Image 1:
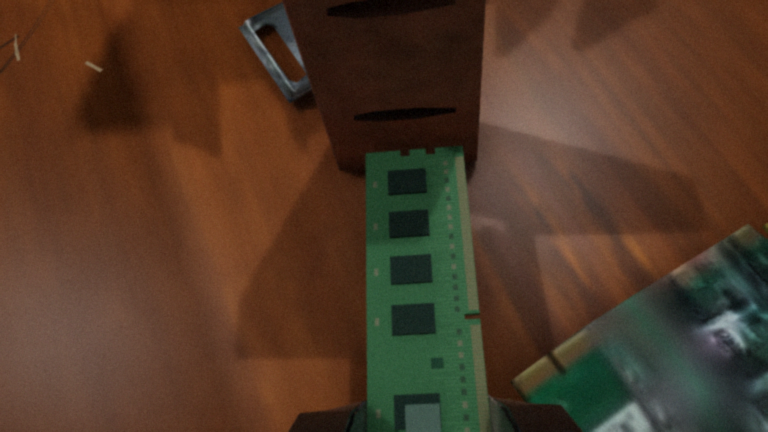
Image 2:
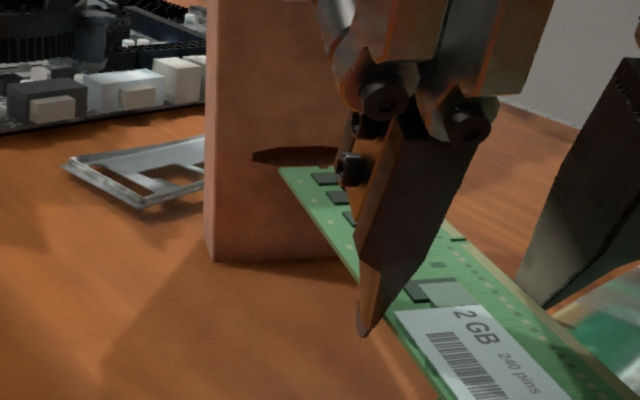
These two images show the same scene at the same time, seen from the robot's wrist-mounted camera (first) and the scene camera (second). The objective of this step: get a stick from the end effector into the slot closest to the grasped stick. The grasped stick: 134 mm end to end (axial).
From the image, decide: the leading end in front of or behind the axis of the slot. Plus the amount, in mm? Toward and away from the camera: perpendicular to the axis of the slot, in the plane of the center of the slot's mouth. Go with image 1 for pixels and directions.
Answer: 2.1 mm in front

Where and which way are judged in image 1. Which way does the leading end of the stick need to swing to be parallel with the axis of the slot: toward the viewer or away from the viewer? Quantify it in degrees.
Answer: 3 degrees toward

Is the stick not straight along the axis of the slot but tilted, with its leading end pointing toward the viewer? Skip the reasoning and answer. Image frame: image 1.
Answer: no
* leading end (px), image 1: [414, 150]
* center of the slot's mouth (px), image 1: [404, 114]
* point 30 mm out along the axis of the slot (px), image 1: [407, 196]
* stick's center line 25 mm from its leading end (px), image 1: [416, 220]
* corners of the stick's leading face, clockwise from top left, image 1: [365, 152], [462, 145], [462, 147], [366, 154]
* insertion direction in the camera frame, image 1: [-0.02, -0.90, 0.44]
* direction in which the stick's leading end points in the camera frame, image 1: [-0.01, -0.87, 0.49]
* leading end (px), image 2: [332, 167]
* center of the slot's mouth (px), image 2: [309, 156]
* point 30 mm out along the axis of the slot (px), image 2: [337, 196]
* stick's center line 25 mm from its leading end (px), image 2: [359, 198]
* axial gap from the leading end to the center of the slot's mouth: 15.1 mm
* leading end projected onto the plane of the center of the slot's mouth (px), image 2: [318, 149]
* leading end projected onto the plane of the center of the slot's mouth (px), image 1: [412, 110]
